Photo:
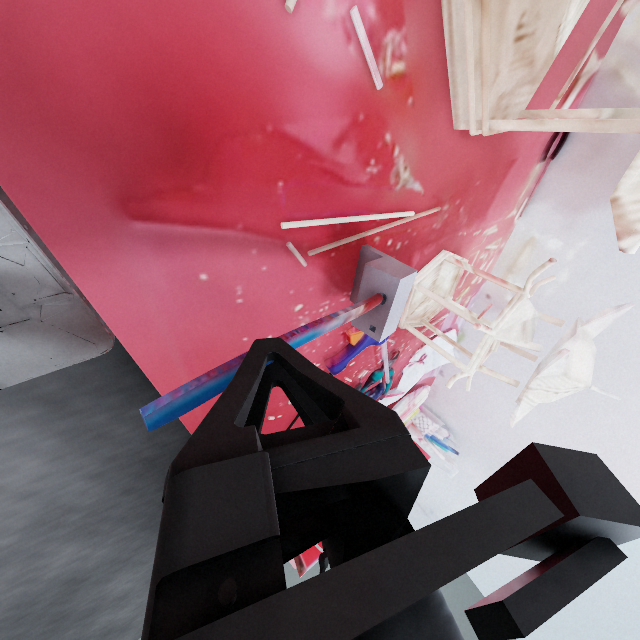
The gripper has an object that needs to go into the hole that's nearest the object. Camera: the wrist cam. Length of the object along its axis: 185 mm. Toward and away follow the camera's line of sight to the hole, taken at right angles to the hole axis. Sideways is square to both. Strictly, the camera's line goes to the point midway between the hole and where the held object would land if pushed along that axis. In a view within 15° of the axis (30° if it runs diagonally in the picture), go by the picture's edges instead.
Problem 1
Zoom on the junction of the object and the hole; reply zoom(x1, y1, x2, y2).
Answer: zoom(320, 250, 420, 350)
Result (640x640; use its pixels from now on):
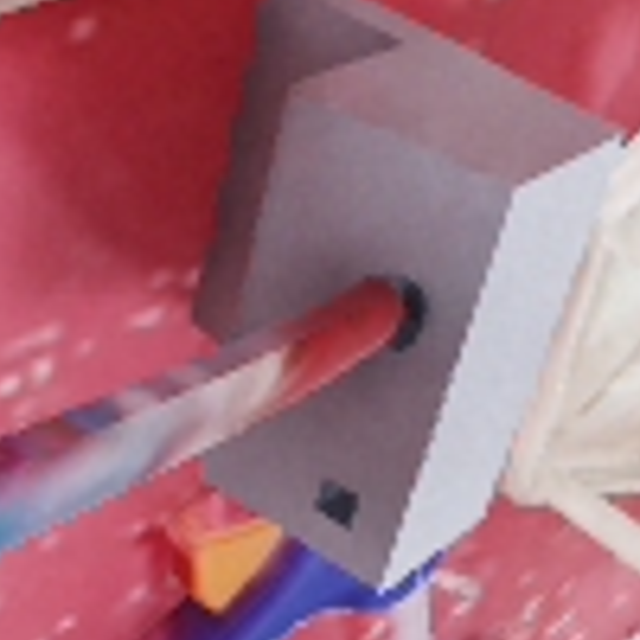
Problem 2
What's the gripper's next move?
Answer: Tilt the object's tail end 5° farther from the camera, pivoting on its leading end. Move the object 1.6 mm down in the image and 2.6 mm closer to the camera. Then guide it straight in.
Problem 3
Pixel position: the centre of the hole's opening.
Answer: (394, 312)
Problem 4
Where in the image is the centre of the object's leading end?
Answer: (374, 310)
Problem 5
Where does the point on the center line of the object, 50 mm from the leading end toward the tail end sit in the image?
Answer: (170, 416)
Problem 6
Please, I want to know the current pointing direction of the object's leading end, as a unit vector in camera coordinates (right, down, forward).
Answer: [0.66, -0.32, 0.68]
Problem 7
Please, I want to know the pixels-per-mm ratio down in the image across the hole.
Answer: 7.1
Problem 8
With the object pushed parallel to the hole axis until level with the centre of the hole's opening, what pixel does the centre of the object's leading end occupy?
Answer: (375, 309)
